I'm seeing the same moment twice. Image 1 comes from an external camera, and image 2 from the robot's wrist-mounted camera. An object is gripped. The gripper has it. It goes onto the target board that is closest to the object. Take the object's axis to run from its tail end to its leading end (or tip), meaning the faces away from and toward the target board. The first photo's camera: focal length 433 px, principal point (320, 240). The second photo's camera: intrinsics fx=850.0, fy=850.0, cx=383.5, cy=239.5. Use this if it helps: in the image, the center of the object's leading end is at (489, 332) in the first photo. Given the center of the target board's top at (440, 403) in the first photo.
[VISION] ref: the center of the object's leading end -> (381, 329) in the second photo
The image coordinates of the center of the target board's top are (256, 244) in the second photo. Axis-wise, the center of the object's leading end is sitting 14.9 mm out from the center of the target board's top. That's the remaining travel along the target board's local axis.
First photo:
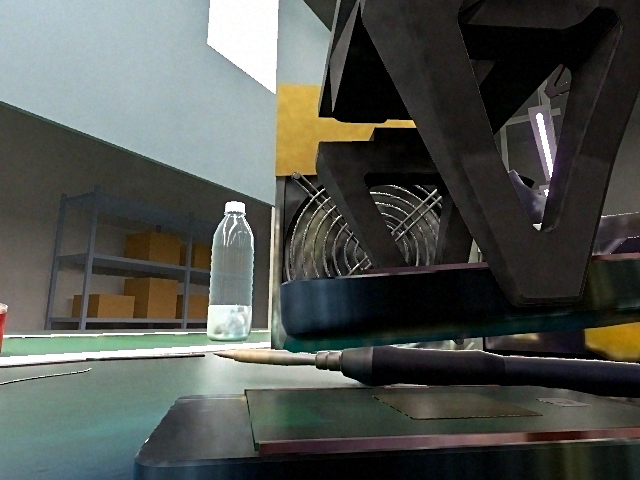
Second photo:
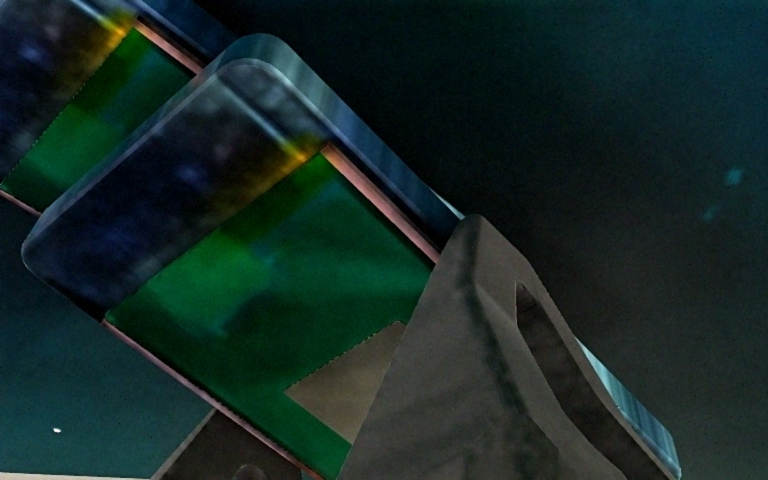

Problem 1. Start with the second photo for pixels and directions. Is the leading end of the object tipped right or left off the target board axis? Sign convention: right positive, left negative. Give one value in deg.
0
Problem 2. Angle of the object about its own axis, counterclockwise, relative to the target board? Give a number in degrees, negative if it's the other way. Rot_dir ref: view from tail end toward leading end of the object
-5
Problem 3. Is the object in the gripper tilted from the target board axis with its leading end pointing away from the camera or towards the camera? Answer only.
away
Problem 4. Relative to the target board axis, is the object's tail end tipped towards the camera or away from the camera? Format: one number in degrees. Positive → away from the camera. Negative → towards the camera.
-8
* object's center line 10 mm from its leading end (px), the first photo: (482, 295)
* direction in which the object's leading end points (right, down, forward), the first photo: [0.09, 0.95, -0.29]
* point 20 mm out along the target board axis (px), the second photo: (233, 326)
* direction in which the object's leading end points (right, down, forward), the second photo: [0.06, -0.61, 0.79]
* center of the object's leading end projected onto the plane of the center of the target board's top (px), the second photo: (388, 268)
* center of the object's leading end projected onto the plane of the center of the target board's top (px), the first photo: (492, 391)
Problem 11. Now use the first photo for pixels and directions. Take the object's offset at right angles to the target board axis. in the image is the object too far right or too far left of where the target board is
too far right
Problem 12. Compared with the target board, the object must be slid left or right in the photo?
Left
